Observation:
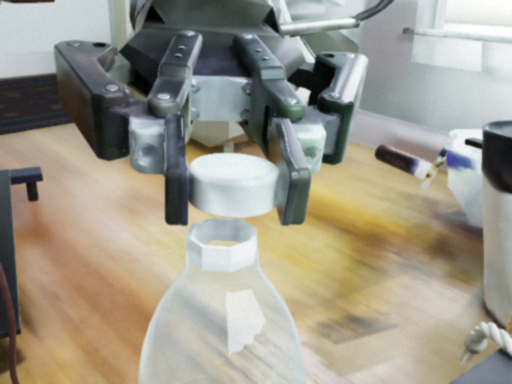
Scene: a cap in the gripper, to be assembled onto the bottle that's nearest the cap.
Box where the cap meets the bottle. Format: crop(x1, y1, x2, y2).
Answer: crop(130, 130, 290, 290)
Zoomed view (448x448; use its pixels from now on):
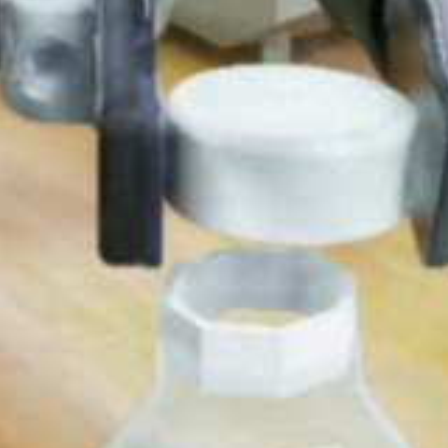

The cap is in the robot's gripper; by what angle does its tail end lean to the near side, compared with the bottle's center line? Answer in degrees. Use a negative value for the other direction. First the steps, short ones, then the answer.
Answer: Bottom at (287, 195)
10 mm back along its center line: (292, 115)
If it were straight, that would be at (287, 115)
The difference has a component of 0.4 px to the far side
At about 3.01 px/mm, that's 0.4 / 3.01 = 0.1 mm
Its tail end leans asin(0.1 / 10) = 1° that way, so its bottom points to the near side
Answer: -1

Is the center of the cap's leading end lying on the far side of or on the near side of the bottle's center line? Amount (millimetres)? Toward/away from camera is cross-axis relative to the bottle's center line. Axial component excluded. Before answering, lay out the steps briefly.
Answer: Bottom at (287, 195), bottle at (258, 286)
Gap along the axis ≈ 10.6 mm
Pushed straight on, it lands at (287, 275)
Its miss has a component of 9.9 px to the far side
Scale that way ≈ 3.72 px/mm
Offset = 9.9 / 3.72 = 2.7 mm
Answer: 2.7 mm to the far side

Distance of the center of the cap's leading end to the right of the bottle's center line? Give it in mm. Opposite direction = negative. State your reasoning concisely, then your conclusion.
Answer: Bottom at (287, 195), bottle at (258, 286)
Gap along the axis ≈ 10.6 mm
Pushed straight on, it lands at (287, 275)
Its miss has a component of 28.8 px right
Scale that way ≈ 8.35 px/mm
Offset = 28.8 / 8.35 = 3.4 mm
Answer: 3.4

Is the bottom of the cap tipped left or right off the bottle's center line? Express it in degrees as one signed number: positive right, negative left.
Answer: -3

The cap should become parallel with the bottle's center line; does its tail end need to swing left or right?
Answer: Left
